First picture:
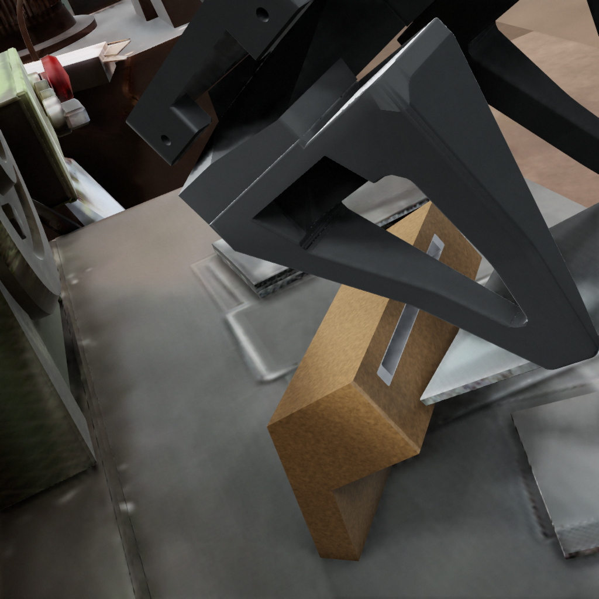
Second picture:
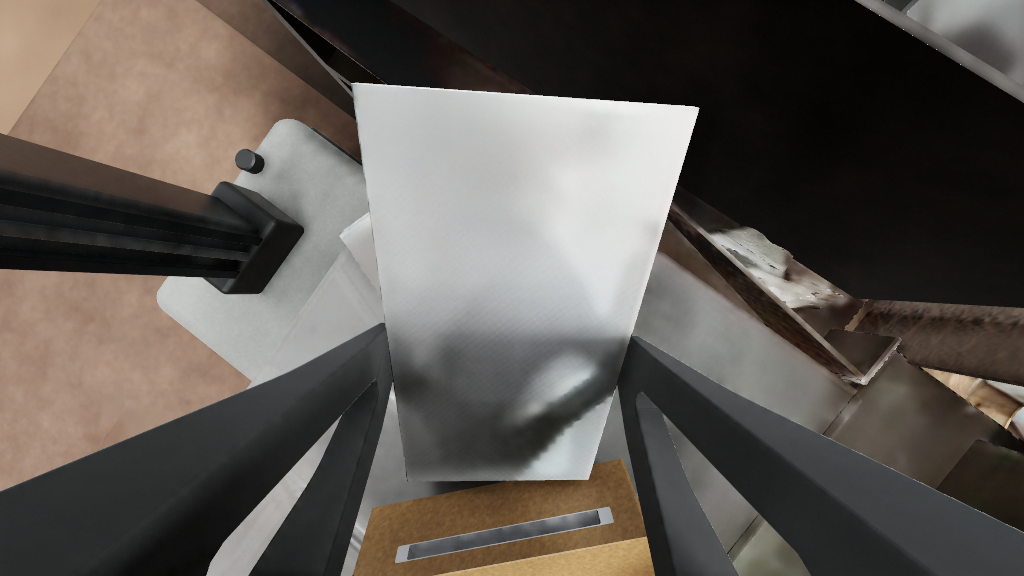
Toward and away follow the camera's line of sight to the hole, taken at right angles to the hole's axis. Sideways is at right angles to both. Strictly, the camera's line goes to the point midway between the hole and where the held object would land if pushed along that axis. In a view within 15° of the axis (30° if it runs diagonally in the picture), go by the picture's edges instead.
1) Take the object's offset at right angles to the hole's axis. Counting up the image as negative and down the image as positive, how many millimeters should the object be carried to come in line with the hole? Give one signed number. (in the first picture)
-13 mm

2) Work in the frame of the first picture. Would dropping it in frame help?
No

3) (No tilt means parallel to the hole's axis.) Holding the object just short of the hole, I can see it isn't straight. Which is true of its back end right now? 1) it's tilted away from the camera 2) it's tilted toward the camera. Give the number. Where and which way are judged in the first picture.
2

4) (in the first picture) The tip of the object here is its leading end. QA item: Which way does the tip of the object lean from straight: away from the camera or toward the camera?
The tip leans 17° away from the camera.

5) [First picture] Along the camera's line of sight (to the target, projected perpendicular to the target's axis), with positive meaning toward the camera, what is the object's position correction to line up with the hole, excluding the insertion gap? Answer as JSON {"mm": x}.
{"mm": 4}

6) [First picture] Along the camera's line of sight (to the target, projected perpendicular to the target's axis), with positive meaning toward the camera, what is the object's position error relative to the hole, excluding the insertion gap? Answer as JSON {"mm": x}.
{"mm": -4}

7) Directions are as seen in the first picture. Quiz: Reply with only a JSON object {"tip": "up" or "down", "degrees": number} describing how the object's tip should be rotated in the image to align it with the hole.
{"tip": "down", "degrees": 2}

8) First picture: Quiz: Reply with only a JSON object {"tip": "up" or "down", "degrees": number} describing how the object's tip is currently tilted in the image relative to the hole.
{"tip": "up", "degrees": 2}

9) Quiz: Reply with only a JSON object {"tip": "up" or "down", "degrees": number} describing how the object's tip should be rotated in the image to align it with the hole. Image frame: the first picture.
{"tip": "down", "degrees": 2}
